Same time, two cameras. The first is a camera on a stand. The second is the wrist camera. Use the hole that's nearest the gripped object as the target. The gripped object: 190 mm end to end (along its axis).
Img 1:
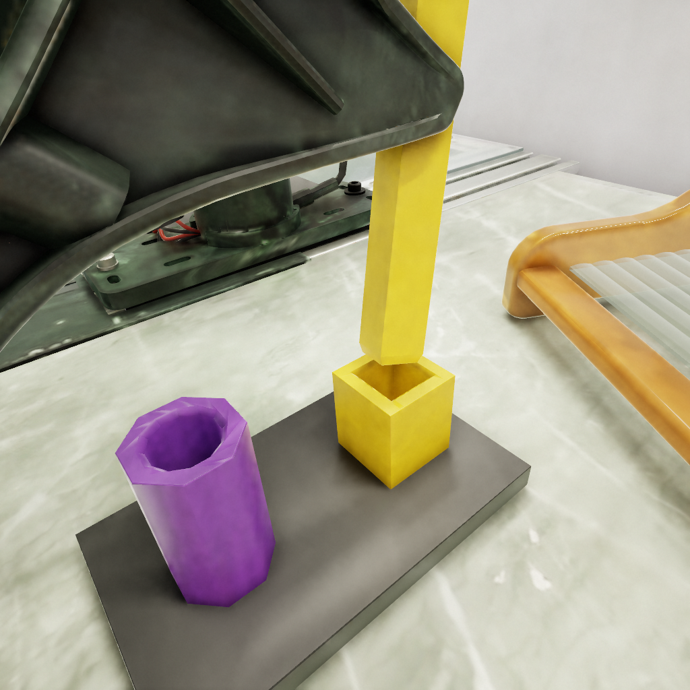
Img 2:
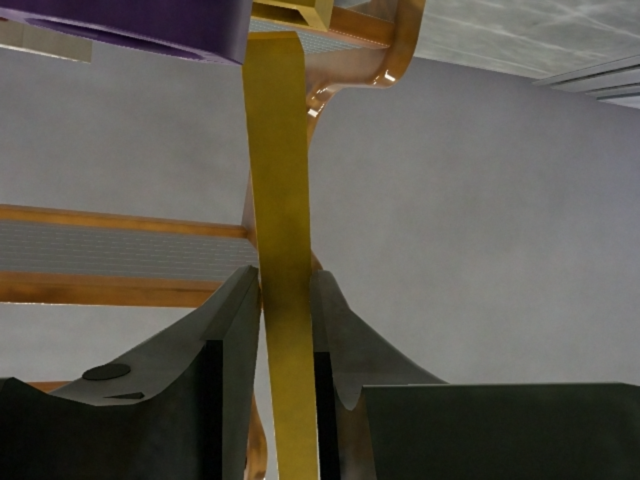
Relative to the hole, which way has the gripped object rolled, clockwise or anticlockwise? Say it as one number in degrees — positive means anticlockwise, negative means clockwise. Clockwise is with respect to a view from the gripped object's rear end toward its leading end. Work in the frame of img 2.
-14.0

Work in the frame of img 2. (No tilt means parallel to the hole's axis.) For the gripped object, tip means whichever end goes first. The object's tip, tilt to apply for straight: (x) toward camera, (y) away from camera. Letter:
y

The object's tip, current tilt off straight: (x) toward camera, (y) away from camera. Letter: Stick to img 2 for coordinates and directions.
x

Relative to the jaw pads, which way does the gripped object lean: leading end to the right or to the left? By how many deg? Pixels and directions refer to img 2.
0.3° left

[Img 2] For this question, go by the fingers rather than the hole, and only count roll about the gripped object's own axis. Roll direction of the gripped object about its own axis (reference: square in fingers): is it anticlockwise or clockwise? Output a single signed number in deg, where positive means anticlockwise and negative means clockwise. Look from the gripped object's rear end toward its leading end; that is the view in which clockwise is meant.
-5.4

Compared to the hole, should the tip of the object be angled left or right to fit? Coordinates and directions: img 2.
Right.

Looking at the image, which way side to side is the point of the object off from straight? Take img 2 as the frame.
Left
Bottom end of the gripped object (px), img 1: (389, 357)
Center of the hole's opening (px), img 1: (392, 373)
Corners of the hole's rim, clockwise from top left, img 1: (352, 372), (394, 349), (433, 374), (391, 400)
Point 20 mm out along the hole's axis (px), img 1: (392, 315)
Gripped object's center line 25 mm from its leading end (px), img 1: (398, 272)
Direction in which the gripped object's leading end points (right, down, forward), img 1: [-0.08, 0.95, 0.29]
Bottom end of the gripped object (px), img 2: (270, 34)
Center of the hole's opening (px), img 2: (265, 11)
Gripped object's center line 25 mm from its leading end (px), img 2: (277, 141)
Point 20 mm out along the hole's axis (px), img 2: (251, 102)
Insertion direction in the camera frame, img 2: [0.18, -0.96, -0.23]
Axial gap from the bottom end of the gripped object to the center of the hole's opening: 4.5 mm
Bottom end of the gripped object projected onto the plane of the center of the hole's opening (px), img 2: (274, 13)
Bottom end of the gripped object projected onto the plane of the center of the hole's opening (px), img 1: (389, 369)

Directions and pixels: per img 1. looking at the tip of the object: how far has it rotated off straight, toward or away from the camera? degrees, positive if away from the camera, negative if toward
-18.6°

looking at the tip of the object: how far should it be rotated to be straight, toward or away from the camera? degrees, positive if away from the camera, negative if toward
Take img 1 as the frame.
+18.6°
